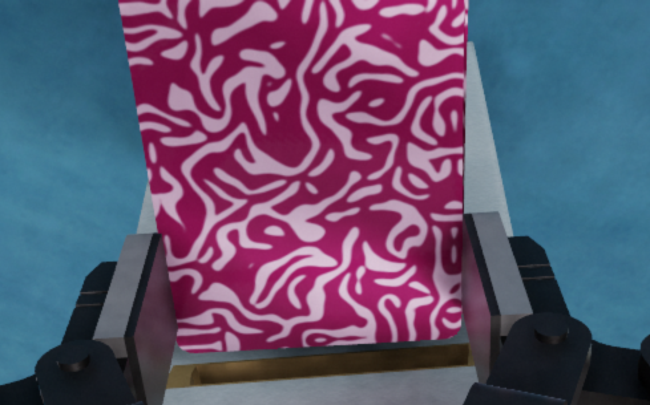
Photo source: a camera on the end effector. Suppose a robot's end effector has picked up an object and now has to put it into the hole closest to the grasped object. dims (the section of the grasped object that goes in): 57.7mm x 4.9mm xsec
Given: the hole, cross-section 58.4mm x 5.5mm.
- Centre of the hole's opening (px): (328, 365)
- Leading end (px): (320, 341)
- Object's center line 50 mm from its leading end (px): (304, 112)
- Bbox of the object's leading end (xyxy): [183, 328, 454, 355]
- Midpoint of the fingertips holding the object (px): (315, 272)
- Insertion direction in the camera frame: [0.13, 0.73, 0.67]
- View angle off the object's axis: 54.6°
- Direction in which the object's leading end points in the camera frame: [0.06, 0.85, 0.52]
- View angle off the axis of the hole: 42.3°
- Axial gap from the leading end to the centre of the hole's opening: 7.1 mm
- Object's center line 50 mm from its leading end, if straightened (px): (285, 141)
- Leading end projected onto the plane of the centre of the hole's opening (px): (324, 365)
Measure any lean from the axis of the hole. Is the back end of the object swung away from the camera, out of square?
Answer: Yes
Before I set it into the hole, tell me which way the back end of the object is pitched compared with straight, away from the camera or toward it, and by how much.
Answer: Away from the camera by 10.8°
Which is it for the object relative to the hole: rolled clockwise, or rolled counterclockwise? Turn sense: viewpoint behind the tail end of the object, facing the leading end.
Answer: Counterclockwise
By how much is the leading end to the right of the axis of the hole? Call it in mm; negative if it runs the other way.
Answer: -0.7
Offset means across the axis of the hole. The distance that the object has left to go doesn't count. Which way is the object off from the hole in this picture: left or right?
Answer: left
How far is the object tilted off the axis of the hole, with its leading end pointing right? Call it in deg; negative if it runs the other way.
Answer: -4.8
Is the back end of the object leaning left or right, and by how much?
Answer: Right, 4.8°
